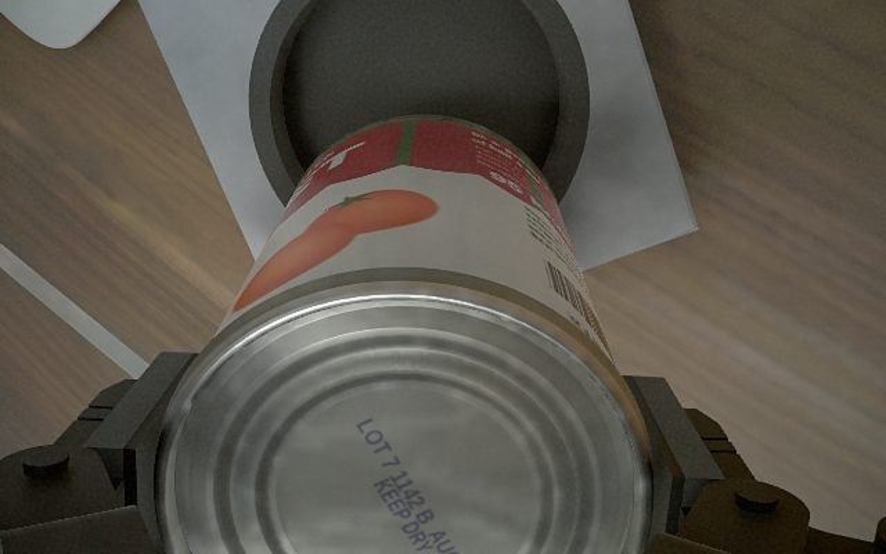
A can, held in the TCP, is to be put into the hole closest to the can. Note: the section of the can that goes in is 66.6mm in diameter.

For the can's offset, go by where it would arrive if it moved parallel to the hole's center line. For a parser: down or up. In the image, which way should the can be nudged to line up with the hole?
up

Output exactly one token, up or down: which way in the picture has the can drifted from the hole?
down

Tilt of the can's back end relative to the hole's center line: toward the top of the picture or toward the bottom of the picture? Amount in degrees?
Down, 4.8 degrees

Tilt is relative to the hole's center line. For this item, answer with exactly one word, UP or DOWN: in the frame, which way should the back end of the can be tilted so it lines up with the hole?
UP
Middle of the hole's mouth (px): (419, 113)
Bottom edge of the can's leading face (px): (425, 383)
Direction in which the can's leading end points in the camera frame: [0.01, -0.36, 0.93]

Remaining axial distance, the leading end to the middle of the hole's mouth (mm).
Hard to tell when looking along the axis: about 0 to 10 mm. A look from the side would settle it.
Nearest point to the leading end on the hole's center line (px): (418, 116)
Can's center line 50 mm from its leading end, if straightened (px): (417, 327)
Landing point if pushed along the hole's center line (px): (424, 250)
